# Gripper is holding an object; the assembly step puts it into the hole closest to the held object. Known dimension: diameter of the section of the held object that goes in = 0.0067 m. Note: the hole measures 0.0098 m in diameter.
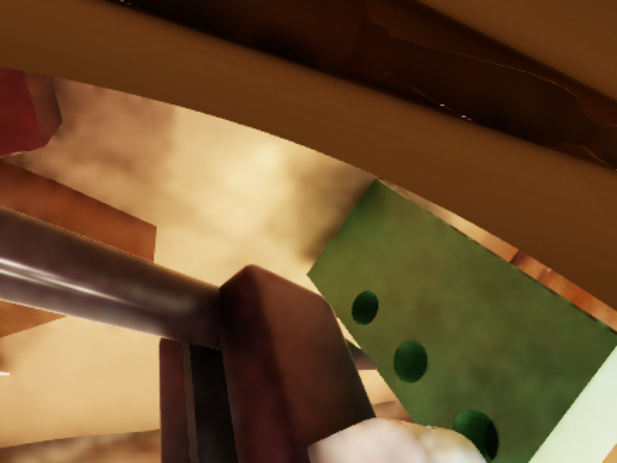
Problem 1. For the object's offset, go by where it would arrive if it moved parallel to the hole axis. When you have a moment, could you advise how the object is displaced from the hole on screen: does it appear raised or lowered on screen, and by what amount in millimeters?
Lowered, 3.3 mm
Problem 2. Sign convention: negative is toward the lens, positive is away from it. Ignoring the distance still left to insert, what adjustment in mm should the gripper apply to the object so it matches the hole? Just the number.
-2.7
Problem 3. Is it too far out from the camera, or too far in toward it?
Too far out from the camera, 2.7 mm.
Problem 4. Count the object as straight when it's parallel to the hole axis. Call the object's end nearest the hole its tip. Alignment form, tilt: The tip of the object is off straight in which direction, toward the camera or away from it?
The tip is off straight by 7° away from the camera.
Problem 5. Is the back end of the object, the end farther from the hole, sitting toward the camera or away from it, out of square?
Toward the camera
